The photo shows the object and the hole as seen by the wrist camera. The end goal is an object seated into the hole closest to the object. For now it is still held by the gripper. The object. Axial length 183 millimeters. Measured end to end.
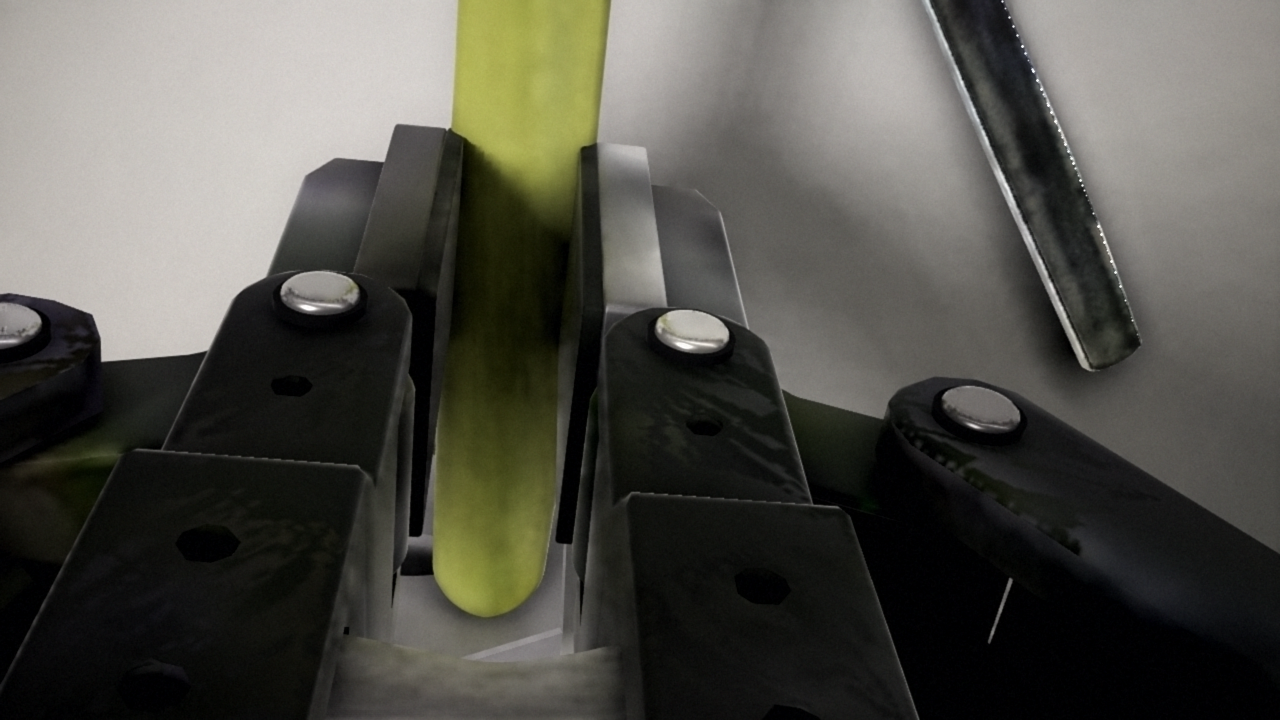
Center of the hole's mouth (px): (408, 553)
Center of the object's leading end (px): (486, 598)
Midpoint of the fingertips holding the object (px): (517, 226)
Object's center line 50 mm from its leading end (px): (517, 212)
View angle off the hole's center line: 51°
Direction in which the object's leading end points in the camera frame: [-0.12, 0.85, 0.51]
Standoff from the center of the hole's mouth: 0.9 mm
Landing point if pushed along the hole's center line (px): (485, 604)
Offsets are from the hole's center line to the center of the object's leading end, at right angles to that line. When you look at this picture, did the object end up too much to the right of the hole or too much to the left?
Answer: right
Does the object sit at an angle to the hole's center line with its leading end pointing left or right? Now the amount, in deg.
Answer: 0°
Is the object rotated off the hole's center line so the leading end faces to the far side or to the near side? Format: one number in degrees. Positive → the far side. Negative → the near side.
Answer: 1
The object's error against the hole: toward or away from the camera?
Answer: Toward
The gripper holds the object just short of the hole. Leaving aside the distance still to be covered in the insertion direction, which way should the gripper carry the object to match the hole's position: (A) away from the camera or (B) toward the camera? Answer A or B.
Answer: A
